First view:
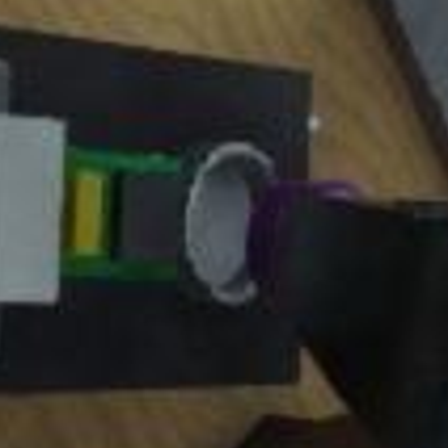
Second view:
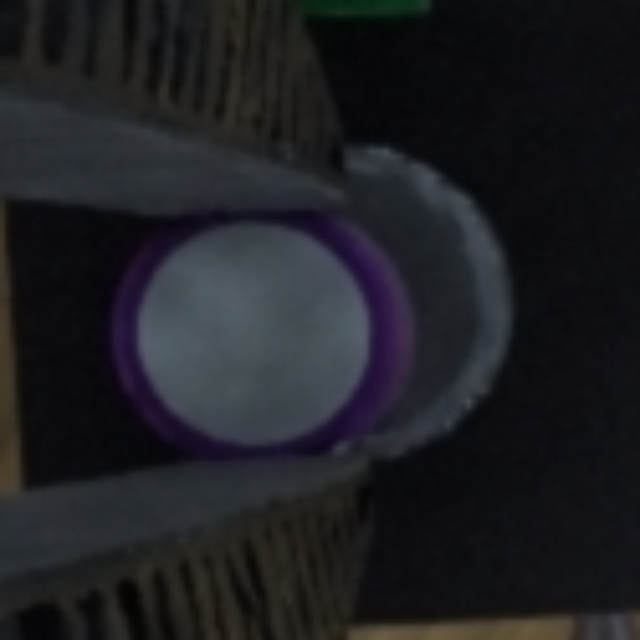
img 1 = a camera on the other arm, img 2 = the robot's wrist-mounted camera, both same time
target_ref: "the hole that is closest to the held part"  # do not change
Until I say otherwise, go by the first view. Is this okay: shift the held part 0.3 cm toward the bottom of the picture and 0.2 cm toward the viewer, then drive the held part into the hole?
Not yet. That move goes the wrong way. Move the held part 0.3 cm toward the top of the picture and 0.2 cm toward the viewer. Then push it straight in.
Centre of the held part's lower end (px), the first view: (284, 244)
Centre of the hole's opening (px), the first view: (238, 223)
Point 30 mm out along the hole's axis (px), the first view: (418, 230)
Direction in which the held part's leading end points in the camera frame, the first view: [-0.70, 0.02, 0.72]
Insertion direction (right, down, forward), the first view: [-0.71, 0.01, 0.70]
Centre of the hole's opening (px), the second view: (338, 304)
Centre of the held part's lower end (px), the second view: (281, 334)
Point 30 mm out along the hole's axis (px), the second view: (255, 309)
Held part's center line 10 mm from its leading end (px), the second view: (254, 333)
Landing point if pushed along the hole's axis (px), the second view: (299, 332)
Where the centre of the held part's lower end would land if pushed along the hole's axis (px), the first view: (245, 243)
